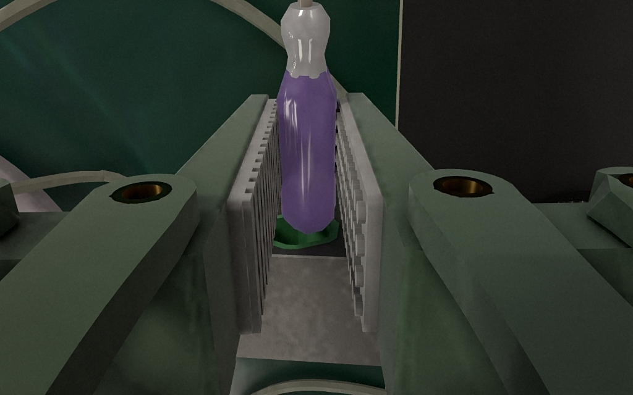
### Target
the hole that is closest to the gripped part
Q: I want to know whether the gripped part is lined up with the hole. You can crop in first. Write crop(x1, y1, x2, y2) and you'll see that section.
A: crop(180, 0, 460, 280)
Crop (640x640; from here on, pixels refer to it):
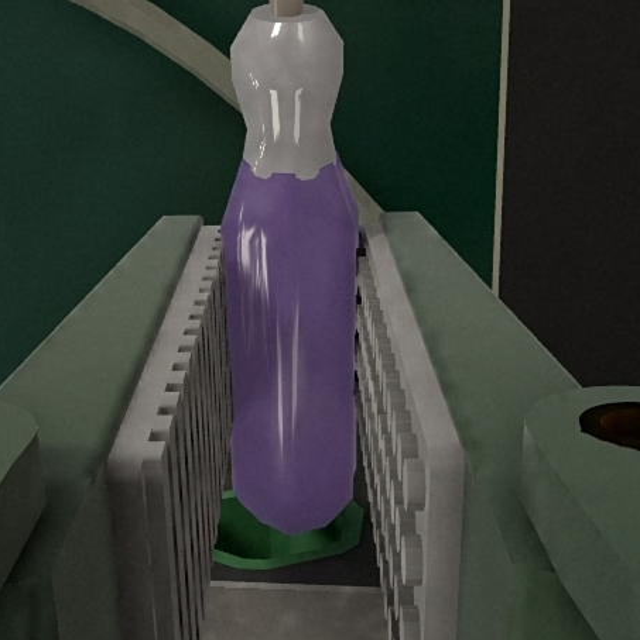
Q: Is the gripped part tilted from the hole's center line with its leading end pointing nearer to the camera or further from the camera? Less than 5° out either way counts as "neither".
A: Further
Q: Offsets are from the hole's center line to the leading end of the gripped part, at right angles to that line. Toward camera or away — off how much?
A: 0.9 mm toward the camera.
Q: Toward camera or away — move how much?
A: 0.9 mm away from the camera.
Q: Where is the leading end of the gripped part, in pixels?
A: (295, 508)
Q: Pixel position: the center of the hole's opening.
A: (267, 522)
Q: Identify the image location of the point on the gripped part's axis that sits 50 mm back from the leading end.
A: (288, 136)
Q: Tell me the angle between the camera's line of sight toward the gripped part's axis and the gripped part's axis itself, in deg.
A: 49°
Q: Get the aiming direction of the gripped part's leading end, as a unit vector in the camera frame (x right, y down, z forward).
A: [0.00, 0.79, 0.61]
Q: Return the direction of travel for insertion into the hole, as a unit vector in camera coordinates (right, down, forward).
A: [0.01, 0.93, 0.36]
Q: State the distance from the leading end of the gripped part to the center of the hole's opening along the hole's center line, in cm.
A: 0.24 cm
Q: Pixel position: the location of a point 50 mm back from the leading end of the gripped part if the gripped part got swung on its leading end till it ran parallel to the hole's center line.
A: (286, 106)
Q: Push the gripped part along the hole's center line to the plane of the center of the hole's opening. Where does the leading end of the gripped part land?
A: (296, 524)
